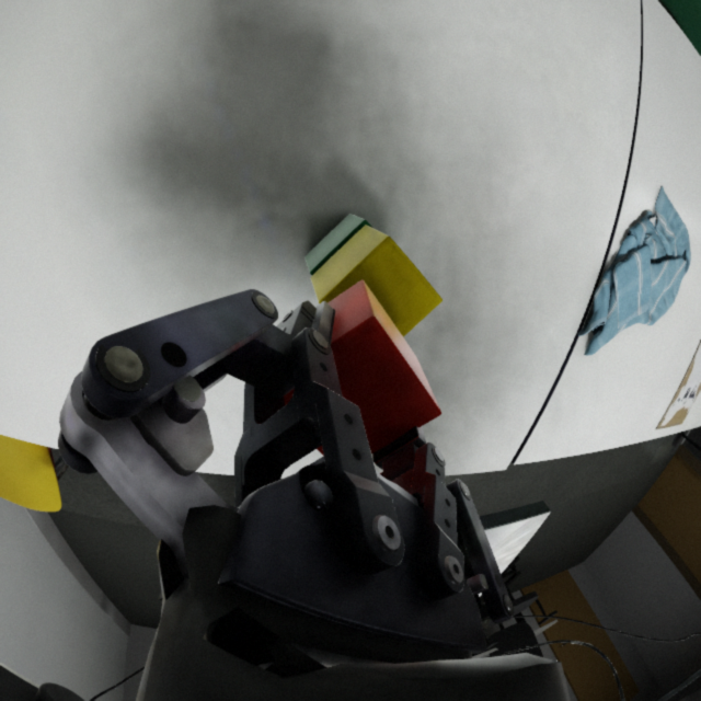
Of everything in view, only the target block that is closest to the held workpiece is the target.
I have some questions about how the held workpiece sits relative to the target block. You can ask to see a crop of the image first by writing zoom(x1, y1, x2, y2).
zoom(190, 130, 510, 450)
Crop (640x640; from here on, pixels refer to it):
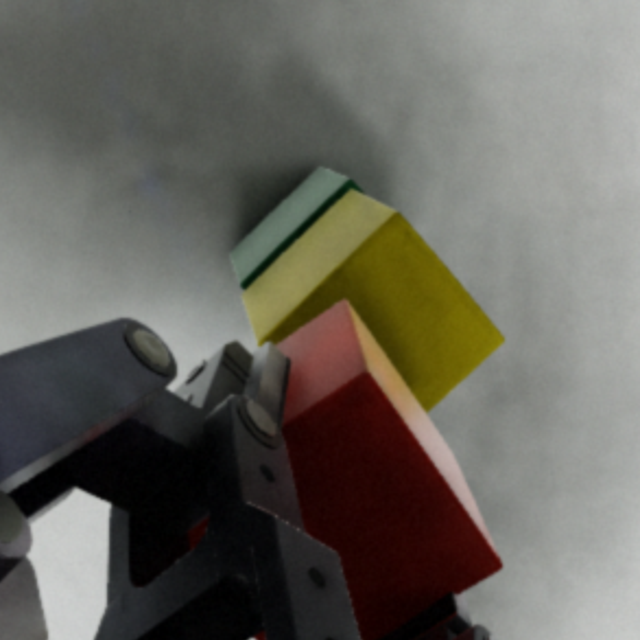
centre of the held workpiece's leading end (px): (318, 434)
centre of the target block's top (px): (389, 342)
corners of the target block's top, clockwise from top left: (255, 345), (398, 209), (508, 340), (379, 459)
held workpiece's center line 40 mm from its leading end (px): (326, 523)
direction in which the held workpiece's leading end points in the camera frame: [-0.04, -0.44, 0.90]
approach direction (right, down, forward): [-0.20, -0.46, 0.87]
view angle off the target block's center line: 26 deg
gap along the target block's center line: 16 mm
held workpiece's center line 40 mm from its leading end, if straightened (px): (358, 526)
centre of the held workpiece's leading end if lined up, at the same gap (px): (408, 364)
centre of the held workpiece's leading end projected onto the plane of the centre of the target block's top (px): (306, 406)
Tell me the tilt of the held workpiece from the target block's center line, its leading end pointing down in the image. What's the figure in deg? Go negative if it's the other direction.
2
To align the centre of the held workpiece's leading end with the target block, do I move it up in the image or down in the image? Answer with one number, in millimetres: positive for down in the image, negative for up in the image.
-17
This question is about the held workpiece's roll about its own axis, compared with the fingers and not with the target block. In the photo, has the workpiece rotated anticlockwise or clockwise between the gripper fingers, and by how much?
It has rotated 7° clockwise between the fingers.
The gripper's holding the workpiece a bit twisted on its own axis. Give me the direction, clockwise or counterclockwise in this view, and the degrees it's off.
Clockwise, 7°
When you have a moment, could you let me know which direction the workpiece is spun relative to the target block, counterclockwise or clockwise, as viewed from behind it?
Clockwise
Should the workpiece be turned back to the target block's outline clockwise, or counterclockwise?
counterclockwise
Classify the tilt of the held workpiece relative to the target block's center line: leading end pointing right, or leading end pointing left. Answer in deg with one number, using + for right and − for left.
9
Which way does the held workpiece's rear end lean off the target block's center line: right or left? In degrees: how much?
left, 9 deg
